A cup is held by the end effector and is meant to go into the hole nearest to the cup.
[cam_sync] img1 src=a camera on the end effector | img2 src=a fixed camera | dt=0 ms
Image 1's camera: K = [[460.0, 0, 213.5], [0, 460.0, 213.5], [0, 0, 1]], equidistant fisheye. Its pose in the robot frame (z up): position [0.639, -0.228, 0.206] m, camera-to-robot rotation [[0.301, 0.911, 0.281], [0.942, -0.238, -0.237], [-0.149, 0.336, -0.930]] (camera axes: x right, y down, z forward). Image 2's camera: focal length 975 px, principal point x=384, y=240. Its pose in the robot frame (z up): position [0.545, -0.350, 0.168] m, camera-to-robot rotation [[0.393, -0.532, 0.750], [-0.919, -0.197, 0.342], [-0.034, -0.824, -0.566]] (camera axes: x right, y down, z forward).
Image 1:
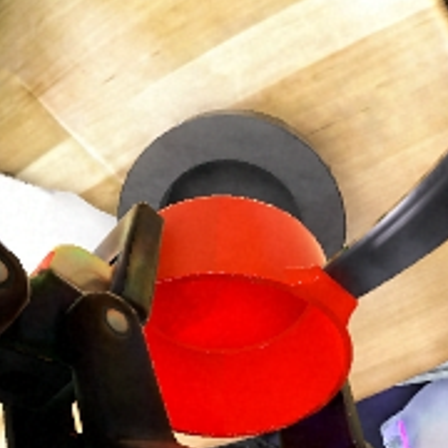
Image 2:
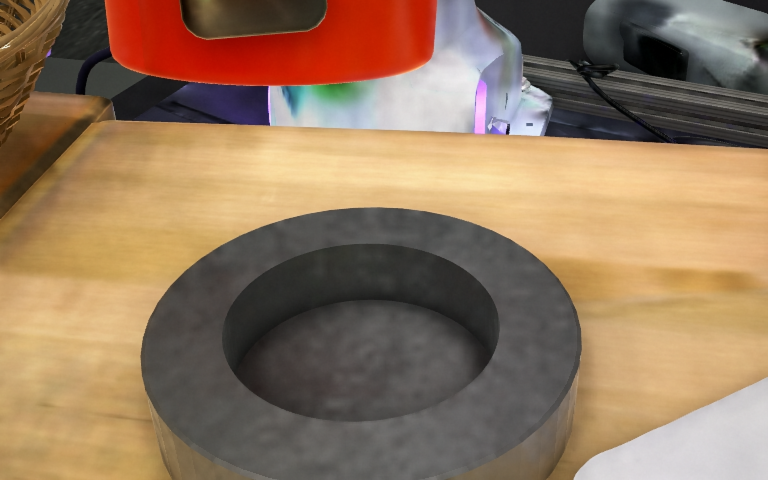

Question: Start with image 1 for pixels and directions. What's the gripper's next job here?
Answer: Tilt the cup's back end 10° to the left and 11° nearer to the camera, pivoting on its leading end. Shift the cup 2.9 mm to the left and 13.6 mm further from the camera. Then slide it straight in.

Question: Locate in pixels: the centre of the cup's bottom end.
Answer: x=221, y=284

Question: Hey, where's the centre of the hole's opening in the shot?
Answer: x=228, y=232

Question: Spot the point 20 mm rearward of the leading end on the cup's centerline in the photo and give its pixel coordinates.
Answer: x=220, y=337

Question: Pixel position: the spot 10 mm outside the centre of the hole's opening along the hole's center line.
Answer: x=225, y=241

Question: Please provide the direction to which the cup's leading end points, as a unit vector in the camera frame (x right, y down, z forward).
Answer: [0.02, -0.54, 0.84]

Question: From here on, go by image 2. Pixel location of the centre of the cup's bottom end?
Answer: x=275, y=57

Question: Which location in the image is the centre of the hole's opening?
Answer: x=360, y=322

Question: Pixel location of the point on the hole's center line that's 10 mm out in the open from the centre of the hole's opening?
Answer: x=358, y=288

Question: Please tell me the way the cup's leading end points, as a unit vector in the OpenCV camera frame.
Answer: [-0.02, 0.94, 0.34]

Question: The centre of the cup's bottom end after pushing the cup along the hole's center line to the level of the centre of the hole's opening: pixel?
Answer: x=304, y=338

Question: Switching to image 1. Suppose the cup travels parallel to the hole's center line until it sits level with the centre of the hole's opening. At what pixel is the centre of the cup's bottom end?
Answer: x=243, y=206
